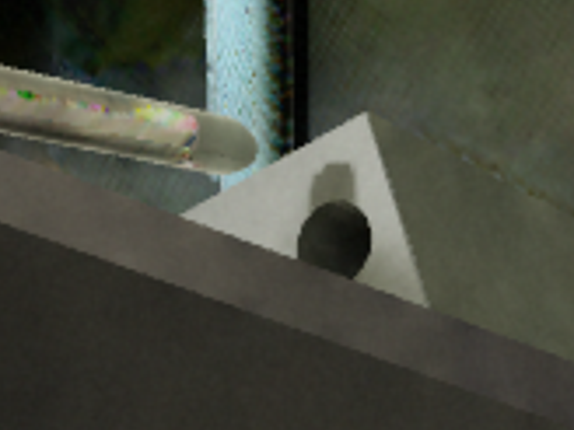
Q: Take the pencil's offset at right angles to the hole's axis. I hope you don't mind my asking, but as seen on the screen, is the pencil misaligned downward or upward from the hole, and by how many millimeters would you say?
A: Upward, 5.3 mm
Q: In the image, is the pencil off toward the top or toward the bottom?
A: Top
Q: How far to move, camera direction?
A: 2.5 mm toward the camera.
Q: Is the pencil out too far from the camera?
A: Yes
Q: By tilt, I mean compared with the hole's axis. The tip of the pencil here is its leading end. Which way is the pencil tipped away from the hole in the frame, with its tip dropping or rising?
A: rising
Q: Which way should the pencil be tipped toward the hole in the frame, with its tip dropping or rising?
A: dropping
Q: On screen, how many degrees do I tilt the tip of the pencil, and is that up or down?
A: 8°, down
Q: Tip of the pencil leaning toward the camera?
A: No
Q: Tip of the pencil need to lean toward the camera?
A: Yes
